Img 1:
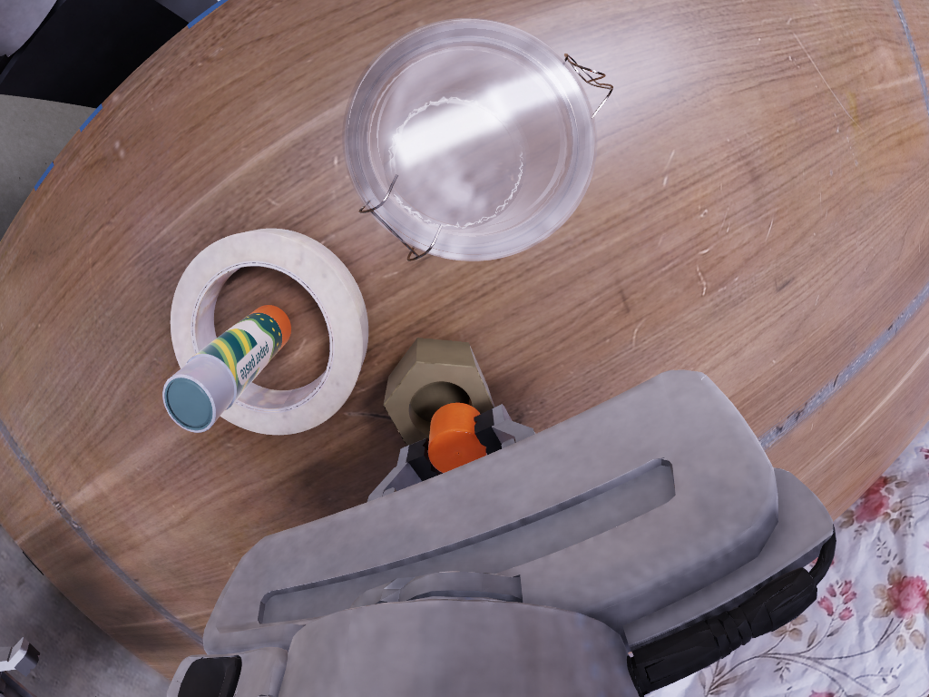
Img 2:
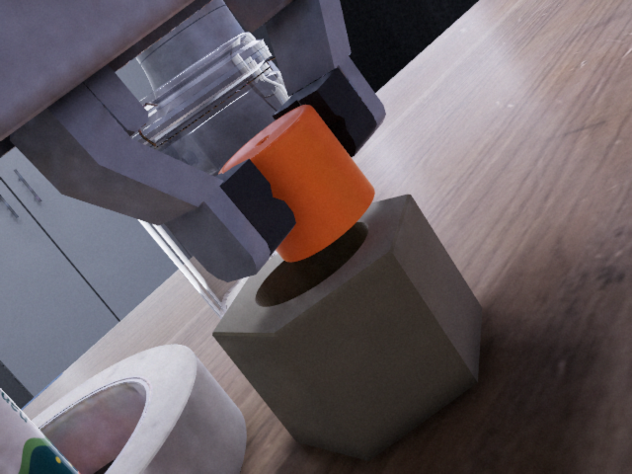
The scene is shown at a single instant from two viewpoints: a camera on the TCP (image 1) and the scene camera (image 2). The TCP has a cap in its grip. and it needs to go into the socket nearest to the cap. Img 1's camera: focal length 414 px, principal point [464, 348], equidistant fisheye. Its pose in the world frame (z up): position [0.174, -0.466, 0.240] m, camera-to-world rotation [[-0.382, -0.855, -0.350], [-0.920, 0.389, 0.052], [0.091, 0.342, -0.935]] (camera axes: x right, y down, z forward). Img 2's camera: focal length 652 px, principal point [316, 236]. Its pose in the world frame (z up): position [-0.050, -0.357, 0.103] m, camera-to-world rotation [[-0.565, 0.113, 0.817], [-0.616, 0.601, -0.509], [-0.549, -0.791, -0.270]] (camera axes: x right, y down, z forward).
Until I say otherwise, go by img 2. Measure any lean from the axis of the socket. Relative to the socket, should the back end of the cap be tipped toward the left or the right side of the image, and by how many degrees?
Toward the right side, 4.1 degrees
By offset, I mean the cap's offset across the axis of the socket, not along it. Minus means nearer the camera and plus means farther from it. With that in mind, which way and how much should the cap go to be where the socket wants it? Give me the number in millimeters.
+4 mm
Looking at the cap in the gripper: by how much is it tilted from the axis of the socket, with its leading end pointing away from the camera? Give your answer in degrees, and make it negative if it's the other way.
2.0
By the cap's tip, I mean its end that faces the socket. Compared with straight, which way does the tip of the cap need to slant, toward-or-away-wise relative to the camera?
Toward the camera
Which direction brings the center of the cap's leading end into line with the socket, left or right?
Left
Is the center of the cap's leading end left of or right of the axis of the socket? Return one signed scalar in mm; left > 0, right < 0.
-9
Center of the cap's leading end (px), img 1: [457, 425]
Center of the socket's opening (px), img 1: [440, 410]
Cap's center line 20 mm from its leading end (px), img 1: [457, 449]
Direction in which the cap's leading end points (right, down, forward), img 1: [-0.02, -0.37, 0.93]
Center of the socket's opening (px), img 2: [310, 262]
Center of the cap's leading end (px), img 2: [327, 222]
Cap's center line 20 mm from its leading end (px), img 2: [274, 155]
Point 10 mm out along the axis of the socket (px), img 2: [287, 229]
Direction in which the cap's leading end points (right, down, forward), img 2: [0.60, 0.74, 0.30]
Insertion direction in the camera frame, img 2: [0.55, 0.79, 0.27]
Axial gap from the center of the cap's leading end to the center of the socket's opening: 7 mm
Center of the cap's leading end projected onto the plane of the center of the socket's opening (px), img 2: [343, 246]
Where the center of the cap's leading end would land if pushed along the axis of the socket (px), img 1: [456, 419]
